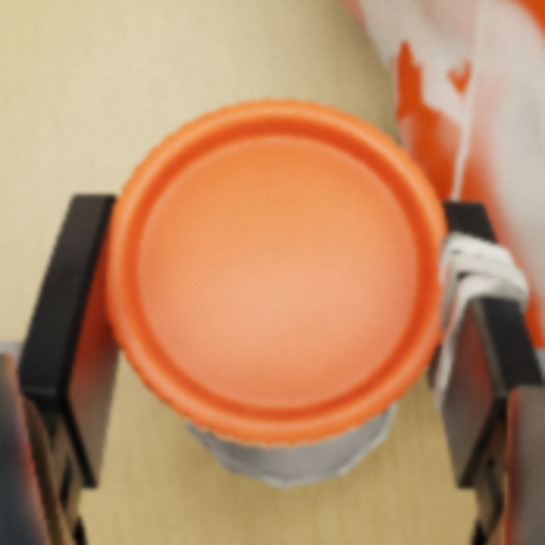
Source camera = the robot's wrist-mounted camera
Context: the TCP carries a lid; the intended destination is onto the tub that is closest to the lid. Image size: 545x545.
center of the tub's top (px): (289, 376)
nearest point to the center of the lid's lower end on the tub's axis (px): (290, 404)
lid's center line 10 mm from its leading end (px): (279, 259)
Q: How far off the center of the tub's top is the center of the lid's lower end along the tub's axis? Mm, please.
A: Hard to tell from nearly end-on: probably 19 to 34 mm. A look from the side would settle it.
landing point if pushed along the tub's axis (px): (279, 275)
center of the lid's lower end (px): (277, 276)
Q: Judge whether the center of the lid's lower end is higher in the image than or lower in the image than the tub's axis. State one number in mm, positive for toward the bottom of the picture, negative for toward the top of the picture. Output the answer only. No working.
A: -19.6
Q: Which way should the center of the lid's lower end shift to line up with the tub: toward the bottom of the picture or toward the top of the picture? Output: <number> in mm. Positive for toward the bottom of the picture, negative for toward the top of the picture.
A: 19.6
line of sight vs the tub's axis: 8°
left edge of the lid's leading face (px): (108, 274)
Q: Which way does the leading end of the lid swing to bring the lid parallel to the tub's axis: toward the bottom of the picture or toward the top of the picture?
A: up
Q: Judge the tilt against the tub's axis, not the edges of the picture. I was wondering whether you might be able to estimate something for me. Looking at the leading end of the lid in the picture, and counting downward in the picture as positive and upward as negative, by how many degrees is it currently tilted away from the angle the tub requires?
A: +14°
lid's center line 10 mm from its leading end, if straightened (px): (276, 276)
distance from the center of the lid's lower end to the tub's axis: 19.7 mm
